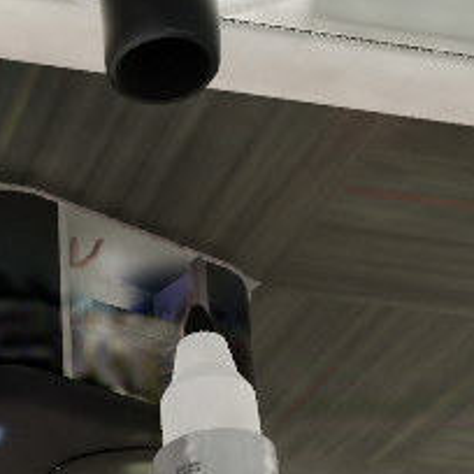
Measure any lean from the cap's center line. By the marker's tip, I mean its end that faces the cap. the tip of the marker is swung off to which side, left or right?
left

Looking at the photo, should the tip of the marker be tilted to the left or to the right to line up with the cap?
To the right.

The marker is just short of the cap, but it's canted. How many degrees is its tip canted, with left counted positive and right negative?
+1.8°

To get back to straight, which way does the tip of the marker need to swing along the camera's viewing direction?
Toward the camera

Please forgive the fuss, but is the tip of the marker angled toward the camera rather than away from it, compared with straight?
No

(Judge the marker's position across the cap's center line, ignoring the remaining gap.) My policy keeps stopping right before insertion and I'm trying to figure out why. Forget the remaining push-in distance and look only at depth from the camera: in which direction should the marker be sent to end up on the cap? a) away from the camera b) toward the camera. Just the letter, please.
b

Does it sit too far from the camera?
Yes.

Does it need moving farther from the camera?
No.

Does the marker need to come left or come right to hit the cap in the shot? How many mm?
Left, 2.3 mm
